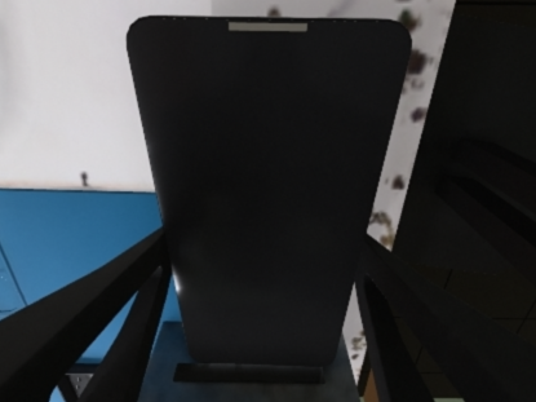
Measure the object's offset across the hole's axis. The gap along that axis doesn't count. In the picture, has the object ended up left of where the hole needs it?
No
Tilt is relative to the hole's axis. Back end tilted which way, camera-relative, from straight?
Toward the camera.
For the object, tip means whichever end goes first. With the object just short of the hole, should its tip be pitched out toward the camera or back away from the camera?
Out toward the camera
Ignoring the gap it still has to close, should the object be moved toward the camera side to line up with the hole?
Yes
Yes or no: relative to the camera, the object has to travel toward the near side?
Yes
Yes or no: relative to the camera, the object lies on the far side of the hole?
Yes
